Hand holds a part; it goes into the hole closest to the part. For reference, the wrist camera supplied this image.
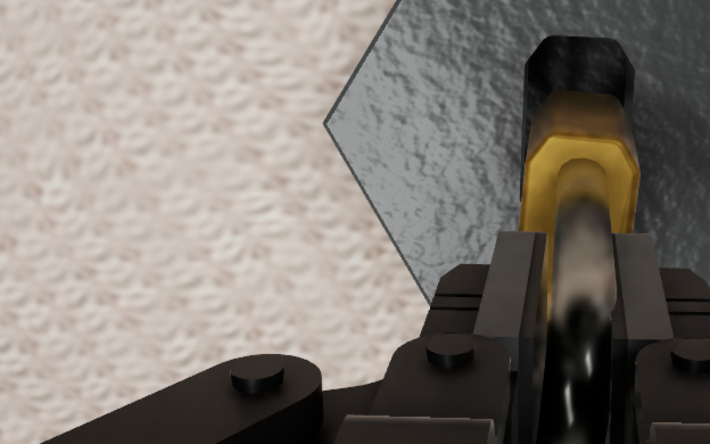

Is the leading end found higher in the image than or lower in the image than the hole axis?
Lower
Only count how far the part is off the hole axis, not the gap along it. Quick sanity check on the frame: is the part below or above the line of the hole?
Below
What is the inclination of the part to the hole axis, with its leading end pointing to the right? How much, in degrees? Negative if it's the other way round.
0
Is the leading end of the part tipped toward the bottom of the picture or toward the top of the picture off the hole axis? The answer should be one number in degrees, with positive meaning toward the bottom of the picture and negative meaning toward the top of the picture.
-1
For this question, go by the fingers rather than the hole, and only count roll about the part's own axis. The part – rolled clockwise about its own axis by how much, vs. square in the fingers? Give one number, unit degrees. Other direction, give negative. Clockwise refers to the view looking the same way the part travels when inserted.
5
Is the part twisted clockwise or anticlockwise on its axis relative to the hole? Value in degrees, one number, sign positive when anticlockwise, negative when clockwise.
-3
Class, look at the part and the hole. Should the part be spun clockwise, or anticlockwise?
anticlockwise
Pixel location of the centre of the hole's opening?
(576, 135)
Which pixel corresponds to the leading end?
(574, 182)
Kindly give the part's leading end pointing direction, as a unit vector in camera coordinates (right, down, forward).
[0.00, -0.28, 0.96]
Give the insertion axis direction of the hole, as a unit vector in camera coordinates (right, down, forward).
[0.00, -0.26, 0.97]
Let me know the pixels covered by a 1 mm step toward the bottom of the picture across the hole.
5.2
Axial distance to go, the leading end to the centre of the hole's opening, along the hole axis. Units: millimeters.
Can't tell exactly from nearly end-on: about 0 to 16 mm. A look from the side would help.
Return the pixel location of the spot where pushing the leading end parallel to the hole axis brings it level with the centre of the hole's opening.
(574, 179)
